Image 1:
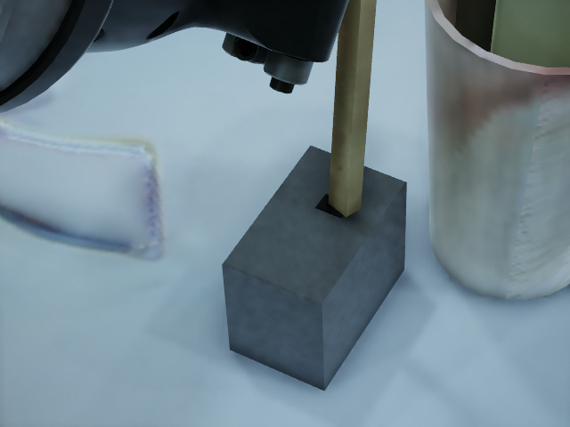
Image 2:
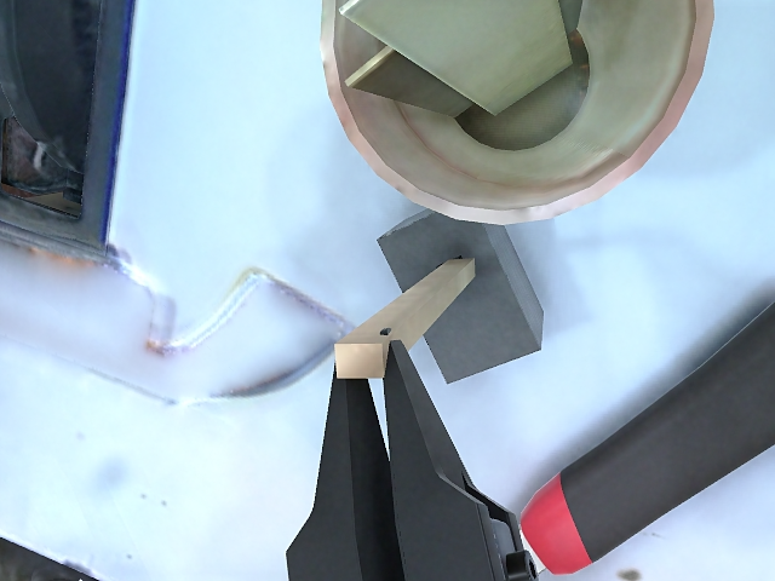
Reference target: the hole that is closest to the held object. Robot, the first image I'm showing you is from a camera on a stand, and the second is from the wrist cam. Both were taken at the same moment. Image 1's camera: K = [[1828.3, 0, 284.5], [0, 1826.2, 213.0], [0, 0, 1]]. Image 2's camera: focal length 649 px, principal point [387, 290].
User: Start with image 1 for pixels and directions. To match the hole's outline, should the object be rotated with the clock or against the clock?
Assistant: against
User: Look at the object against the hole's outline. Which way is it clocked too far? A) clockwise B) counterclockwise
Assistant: A
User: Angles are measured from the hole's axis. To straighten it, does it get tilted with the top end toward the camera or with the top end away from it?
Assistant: Top toward
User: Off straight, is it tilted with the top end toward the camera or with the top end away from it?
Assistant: Top away
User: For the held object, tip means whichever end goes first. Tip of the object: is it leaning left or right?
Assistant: Left.
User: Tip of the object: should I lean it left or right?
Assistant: Right.
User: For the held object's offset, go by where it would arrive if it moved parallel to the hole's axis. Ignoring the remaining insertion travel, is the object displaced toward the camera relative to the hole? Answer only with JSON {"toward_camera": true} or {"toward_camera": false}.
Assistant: {"toward_camera": true}
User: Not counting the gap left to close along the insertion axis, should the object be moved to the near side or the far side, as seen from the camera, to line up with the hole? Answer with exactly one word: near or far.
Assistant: far
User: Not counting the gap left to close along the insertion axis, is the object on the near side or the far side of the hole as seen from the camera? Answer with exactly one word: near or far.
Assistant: near
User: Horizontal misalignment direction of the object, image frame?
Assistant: right
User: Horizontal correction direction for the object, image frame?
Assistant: left
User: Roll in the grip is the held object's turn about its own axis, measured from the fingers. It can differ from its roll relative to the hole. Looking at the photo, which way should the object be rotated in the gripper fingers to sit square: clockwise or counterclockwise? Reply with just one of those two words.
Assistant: counterclockwise
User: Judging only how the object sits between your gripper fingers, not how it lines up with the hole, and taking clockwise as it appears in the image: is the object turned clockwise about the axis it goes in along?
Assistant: Yes
